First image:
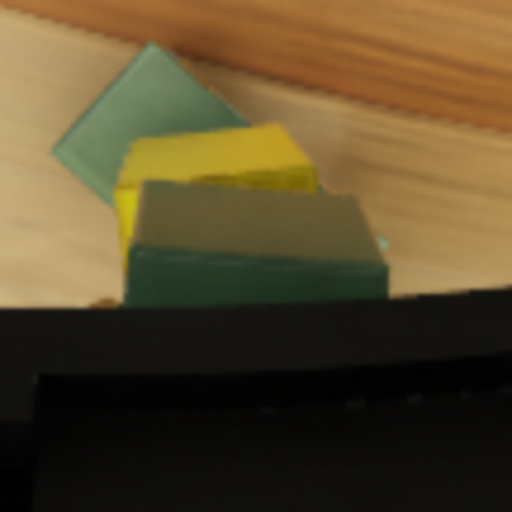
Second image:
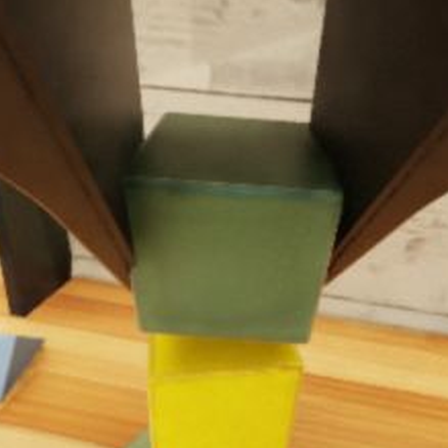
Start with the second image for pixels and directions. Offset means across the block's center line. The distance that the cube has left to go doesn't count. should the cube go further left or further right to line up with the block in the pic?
further left
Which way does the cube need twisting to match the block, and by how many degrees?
Counterclockwise, 12°
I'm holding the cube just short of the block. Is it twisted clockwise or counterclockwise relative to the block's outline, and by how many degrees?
Clockwise, 12 degrees.
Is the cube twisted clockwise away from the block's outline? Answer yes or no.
Yes
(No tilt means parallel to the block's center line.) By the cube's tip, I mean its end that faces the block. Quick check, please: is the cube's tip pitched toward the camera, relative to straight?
No
